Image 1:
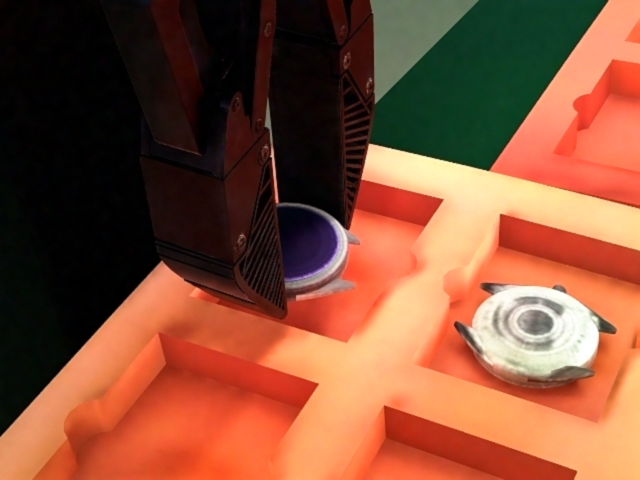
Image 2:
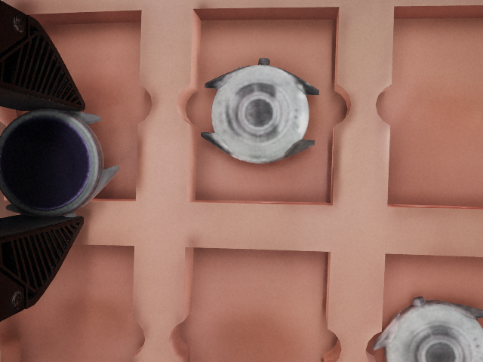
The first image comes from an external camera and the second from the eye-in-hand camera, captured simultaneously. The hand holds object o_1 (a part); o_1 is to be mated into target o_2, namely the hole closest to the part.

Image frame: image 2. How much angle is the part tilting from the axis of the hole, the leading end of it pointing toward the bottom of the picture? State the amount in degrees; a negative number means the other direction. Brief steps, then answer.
Leading end at (56, 163)
10 mm back along its center line: (44, 163)
If it were straight, that would be at (42, 163)
The difference has a component of 0.3 px toward the top of the picture
At about 2.61 px/mm, that's 0.3 / 2.61 = 0.1 mm
Its rear end leans asin(0.1 / 10) = 1° that way, so its leading end points toward the bottom of the picture
Answer: 1
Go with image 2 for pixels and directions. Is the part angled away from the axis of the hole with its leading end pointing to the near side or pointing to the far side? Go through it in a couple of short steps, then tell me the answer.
Leading end at (56, 163)
10 mm back along its center line: (44, 163)
If it were straight, that would be at (42, 163)
The difference has a component of 2.0 px to the near side
At about 2.47 px/mm, that's 2.0 / 2.47 = 0.8 mm
Its rear end leans asin(0.8 / 10) = 5° that way, so its leading end points to the far side
Answer: far side
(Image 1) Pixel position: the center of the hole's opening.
(322, 246)
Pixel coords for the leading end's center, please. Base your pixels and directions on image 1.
(285, 263)
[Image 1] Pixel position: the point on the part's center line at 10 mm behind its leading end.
(285, 241)
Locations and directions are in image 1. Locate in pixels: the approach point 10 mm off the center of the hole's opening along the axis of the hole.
(320, 224)
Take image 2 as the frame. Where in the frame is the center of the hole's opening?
(72, 107)
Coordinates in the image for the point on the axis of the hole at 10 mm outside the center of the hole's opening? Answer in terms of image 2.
(60, 104)
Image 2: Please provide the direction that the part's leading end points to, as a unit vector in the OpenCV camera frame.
[0.05, -0.02, 1.00]
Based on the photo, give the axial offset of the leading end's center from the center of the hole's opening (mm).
11.9
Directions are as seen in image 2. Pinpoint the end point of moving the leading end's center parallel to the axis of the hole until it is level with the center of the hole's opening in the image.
(70, 163)
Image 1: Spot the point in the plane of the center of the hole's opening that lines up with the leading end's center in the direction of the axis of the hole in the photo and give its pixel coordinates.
(289, 289)
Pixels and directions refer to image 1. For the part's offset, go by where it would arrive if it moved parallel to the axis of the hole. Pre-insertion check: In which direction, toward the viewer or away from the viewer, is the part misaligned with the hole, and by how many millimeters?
Toward the viewer, 20.1 mm
